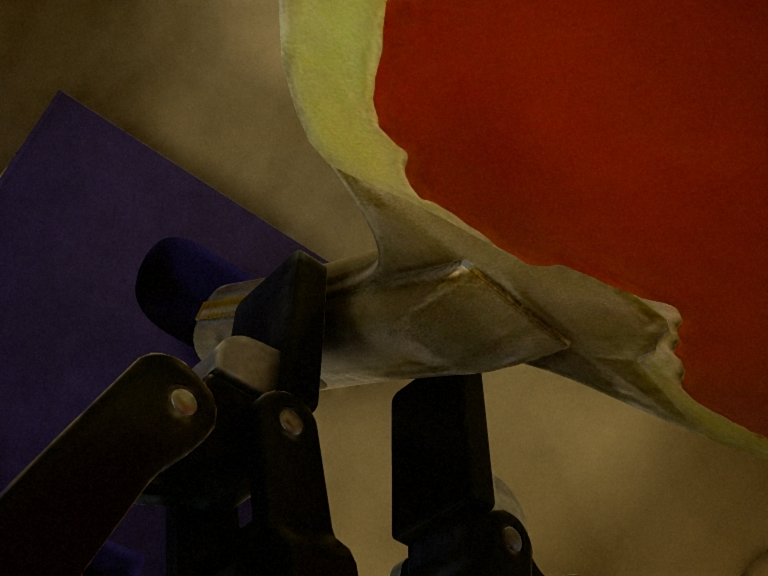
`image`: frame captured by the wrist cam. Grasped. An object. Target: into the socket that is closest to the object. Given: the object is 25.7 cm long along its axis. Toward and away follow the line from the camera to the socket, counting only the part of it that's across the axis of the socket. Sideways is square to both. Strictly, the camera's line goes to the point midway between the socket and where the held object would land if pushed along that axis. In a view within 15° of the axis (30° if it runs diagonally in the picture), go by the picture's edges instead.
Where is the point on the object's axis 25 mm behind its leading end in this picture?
(299, 335)
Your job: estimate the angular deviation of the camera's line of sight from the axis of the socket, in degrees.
35 deg
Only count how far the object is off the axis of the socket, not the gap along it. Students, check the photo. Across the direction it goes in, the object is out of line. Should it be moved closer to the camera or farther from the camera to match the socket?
Closer
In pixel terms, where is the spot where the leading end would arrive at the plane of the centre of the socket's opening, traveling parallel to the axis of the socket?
(245, 346)
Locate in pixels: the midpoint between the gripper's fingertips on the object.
(363, 330)
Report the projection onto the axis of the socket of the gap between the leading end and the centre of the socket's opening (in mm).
3 mm
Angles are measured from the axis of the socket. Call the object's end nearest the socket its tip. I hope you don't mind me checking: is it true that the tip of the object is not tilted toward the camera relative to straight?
Yes
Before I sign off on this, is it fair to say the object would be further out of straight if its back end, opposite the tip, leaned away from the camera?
No
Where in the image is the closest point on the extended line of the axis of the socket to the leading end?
(209, 294)
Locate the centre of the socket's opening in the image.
(204, 298)
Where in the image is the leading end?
(250, 342)
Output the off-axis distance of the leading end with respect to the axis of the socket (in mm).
17 mm
